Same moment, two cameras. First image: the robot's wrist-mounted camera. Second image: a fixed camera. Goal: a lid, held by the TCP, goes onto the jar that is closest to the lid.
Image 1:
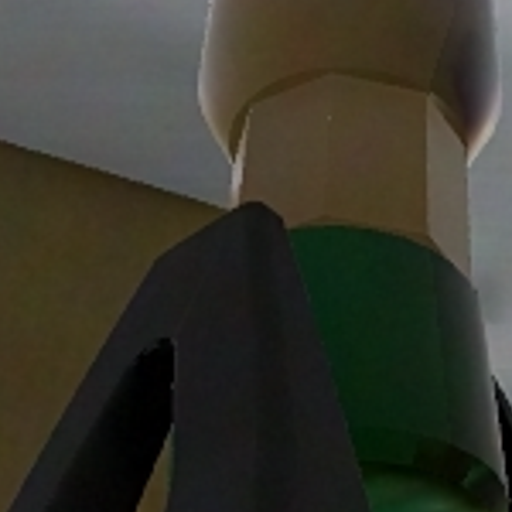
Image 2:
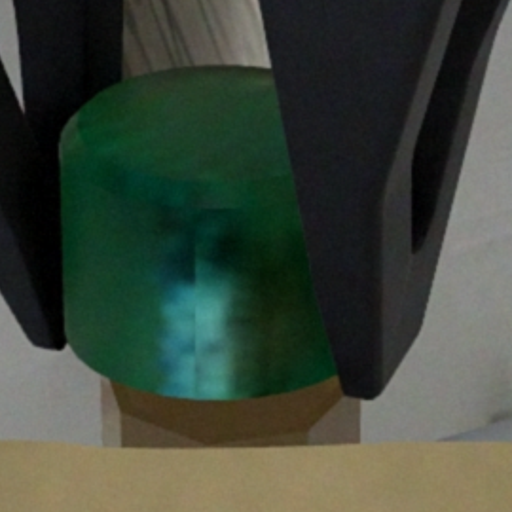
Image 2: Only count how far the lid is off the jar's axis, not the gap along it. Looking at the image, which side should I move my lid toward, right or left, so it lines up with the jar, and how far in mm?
Right, 0.9 mm

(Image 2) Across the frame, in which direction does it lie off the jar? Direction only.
left

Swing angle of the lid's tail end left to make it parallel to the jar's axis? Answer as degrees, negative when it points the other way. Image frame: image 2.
-1

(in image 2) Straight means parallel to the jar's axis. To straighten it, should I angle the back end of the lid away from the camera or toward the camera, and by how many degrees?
Toward the camera, 9 degrees

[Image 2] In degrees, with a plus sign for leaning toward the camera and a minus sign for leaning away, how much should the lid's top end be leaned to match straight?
+9°
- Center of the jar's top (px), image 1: (342, 293)
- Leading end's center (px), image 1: (332, 333)
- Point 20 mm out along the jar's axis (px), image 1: (334, 471)
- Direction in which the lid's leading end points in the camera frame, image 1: [-0.07, -0.82, 0.56]
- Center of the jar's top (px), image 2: (229, 365)
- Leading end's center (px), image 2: (220, 325)
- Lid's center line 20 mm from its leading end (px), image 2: (215, 147)
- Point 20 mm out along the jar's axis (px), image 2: (227, 204)
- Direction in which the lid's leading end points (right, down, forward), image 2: [0.05, 0.90, 0.43]
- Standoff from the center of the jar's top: 5.1 mm
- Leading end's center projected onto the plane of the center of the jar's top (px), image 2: (220, 365)
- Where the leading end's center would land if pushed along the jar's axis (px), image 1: (334, 291)
